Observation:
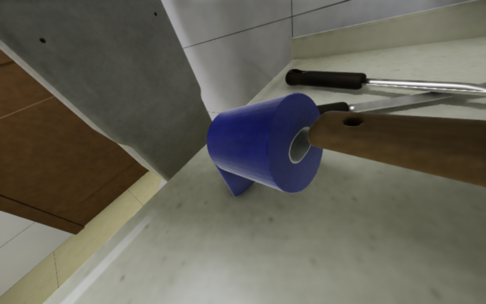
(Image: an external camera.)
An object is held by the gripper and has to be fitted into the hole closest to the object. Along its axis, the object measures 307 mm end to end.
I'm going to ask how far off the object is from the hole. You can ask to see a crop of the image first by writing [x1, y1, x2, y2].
[216, 0, 486, 270]
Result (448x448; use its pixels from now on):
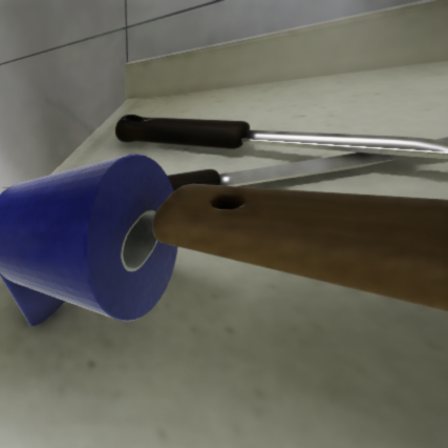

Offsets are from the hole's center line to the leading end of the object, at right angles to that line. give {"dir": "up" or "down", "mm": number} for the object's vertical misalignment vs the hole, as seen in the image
{"dir": "up", "mm": 8.8}

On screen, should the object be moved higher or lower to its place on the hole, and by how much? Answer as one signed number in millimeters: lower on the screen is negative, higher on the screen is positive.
-8.8 mm

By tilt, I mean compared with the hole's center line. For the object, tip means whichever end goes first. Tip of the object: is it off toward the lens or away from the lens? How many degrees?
Toward the lens, 4°

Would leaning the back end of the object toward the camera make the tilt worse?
No

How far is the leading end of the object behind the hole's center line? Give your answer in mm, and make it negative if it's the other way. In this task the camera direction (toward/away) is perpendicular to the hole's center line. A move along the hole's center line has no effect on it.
-2.9

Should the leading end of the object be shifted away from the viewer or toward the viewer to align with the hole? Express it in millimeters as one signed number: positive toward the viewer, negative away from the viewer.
-2.9

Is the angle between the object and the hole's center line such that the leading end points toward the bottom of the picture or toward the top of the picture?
up

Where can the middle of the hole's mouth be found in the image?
(142, 240)

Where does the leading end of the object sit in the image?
(162, 210)

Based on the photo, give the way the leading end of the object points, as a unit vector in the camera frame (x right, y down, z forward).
[-0.65, -0.27, 0.71]

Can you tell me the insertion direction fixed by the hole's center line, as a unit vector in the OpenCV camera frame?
[-0.61, -0.09, 0.78]

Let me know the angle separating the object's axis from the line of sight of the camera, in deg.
67°

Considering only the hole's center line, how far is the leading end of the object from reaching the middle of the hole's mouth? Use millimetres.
7.3 mm

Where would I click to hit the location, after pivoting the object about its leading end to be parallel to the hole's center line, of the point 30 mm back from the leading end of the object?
(324, 202)

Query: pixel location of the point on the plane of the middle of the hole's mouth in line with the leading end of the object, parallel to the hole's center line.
(138, 211)
